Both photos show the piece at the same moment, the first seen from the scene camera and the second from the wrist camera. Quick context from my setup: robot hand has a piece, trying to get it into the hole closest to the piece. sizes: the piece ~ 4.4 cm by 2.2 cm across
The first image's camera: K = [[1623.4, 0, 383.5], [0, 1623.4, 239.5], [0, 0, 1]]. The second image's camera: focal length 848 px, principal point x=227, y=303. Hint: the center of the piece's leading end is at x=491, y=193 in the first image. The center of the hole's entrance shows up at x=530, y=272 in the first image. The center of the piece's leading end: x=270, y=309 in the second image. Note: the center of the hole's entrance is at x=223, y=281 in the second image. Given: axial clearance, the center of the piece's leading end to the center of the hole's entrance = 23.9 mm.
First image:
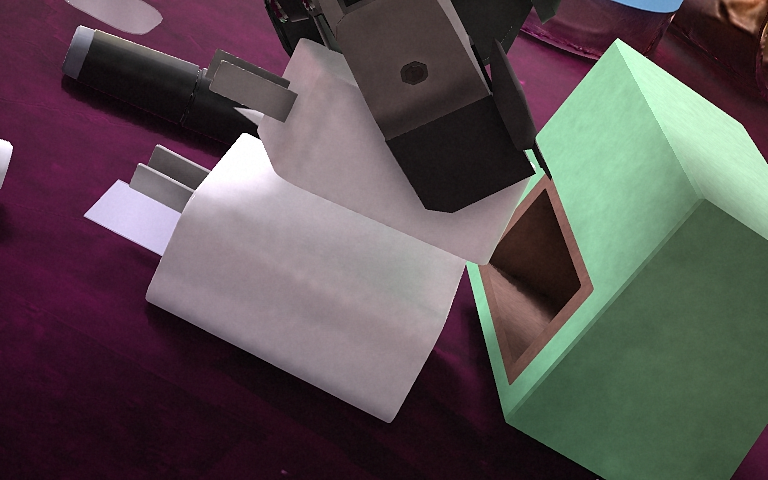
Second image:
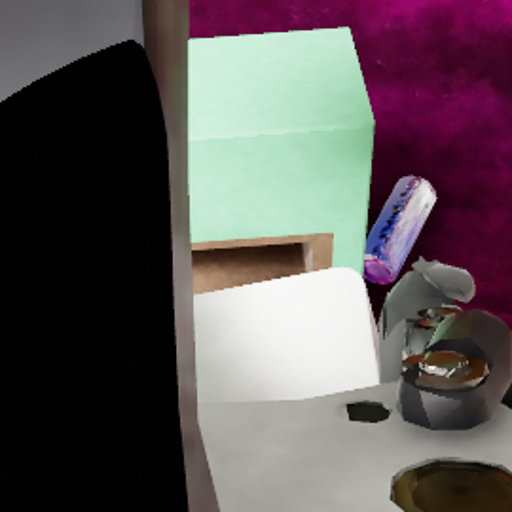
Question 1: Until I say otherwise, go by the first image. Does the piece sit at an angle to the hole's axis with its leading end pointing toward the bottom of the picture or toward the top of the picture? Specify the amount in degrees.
8 degrees up
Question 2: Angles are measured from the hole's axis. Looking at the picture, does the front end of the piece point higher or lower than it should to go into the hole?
higher
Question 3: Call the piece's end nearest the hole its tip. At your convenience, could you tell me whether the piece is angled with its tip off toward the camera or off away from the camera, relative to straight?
Toward
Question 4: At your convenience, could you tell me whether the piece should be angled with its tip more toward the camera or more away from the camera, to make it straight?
Away
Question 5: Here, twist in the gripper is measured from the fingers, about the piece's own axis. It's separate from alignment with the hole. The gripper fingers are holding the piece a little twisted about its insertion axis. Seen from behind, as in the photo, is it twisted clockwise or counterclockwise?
Counterclockwise
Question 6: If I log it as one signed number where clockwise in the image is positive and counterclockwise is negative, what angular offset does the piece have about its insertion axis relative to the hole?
-13°
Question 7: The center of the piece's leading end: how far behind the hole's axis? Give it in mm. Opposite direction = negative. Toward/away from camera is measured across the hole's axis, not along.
-14.6
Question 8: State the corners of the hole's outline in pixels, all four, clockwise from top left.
x=545, y=187, x=581, y=286, x=513, y=364, x=485, y=259
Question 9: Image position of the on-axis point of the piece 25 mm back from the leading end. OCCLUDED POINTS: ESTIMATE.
x=384, y=145
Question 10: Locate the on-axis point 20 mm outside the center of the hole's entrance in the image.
x=458, y=228
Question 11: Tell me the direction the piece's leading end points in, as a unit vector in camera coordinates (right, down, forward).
[0.88, 0.38, 0.28]
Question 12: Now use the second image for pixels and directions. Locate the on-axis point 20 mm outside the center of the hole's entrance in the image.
x=226, y=341
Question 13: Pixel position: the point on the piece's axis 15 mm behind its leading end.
x=274, y=367
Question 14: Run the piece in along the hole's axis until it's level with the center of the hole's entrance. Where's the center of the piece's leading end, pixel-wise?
x=263, y=236
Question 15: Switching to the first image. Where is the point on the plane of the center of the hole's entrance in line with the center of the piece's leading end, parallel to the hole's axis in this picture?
x=579, y=248
